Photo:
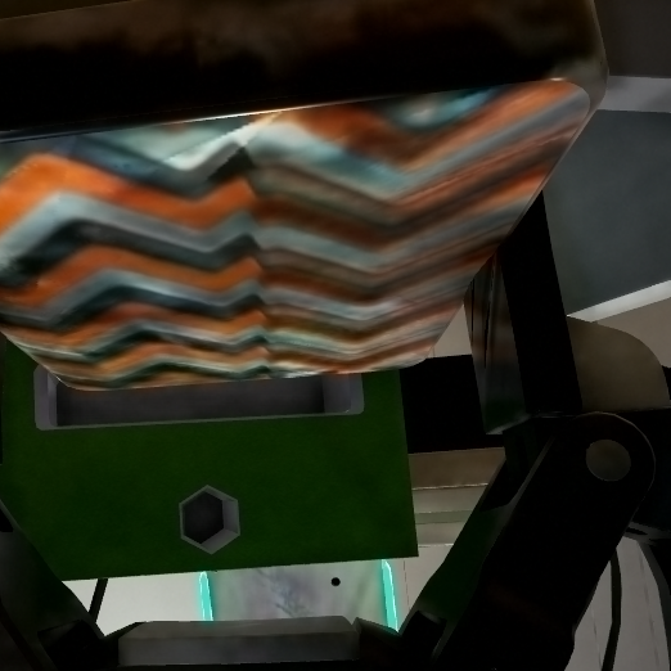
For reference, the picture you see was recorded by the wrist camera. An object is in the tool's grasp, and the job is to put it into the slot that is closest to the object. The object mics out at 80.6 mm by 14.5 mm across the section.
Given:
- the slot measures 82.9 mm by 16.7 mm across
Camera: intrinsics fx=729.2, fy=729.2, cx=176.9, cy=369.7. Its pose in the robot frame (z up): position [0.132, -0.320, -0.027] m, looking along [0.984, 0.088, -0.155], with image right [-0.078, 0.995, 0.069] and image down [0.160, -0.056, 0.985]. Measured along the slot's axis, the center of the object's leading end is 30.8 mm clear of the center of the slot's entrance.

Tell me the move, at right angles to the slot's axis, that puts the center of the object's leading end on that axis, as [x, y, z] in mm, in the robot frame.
[0.0, -6.0, 4.0]

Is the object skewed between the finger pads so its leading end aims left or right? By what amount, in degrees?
0.0 deg

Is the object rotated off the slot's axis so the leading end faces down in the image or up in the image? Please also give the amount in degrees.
5.4 deg down

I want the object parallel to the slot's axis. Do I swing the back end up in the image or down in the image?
Down

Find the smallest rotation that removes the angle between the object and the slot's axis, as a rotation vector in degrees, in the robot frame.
[0, 6, -12]

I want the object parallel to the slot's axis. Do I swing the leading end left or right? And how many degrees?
12.8 deg left

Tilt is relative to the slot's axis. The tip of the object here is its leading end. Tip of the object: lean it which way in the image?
Left

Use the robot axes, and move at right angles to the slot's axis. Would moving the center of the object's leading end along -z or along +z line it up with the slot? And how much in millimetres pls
4 mm +z

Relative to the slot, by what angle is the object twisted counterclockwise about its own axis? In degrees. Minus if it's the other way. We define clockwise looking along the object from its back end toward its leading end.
-1.0

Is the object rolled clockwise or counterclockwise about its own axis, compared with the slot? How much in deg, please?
1.0 deg clockwise

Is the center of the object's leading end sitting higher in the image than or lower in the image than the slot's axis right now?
Higher

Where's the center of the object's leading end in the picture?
[240, 352]

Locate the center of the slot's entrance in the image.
[201, 388]

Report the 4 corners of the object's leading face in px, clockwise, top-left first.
[83, 335], [402, 309], [409, 370], [83, 393]

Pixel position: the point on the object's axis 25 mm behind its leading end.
[232, 318]

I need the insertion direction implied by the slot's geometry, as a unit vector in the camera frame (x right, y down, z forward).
[-0.08, 0.16, 0.98]

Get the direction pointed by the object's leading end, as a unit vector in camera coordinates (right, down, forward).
[0.14, 0.25, 0.96]

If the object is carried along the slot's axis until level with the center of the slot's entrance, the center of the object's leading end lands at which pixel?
[221, 372]
